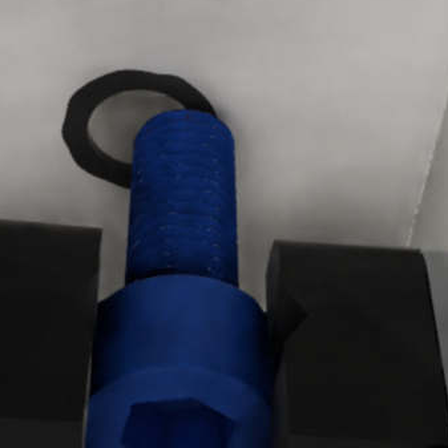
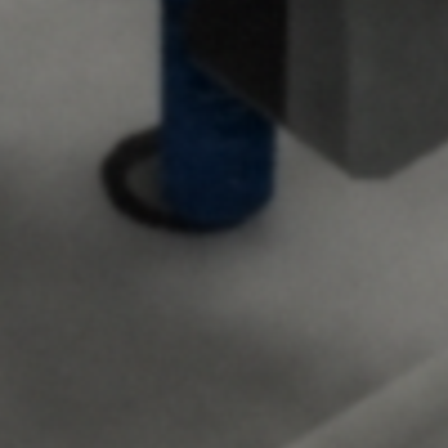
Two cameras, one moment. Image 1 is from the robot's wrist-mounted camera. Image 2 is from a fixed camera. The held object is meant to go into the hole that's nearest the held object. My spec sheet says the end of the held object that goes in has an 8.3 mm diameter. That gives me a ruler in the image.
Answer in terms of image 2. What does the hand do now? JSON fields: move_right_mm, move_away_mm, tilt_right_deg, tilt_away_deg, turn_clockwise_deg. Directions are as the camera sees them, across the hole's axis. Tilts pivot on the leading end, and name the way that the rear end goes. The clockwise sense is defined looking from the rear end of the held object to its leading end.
{"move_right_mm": -2.3, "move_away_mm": 2.6, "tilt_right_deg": 0, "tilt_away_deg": 0, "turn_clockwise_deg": 0}
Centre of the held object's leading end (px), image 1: (184, 143)
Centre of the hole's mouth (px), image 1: (141, 132)
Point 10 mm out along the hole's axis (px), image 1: (136, 217)
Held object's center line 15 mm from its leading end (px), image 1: (180, 279)
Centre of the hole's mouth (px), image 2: (185, 176)
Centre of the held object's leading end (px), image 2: (216, 189)
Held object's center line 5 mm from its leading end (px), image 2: (218, 135)
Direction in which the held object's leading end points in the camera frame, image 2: [0.07, 0.81, 0.58]
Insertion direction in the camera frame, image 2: [0.07, 0.81, 0.58]
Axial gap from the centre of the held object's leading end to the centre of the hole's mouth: 1 mm
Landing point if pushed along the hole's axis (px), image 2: (216, 200)
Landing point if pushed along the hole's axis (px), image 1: (184, 135)
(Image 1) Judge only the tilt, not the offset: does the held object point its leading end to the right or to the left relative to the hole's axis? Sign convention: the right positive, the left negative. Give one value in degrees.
0
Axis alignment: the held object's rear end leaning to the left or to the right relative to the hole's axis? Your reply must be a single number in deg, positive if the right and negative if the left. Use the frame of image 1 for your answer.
0
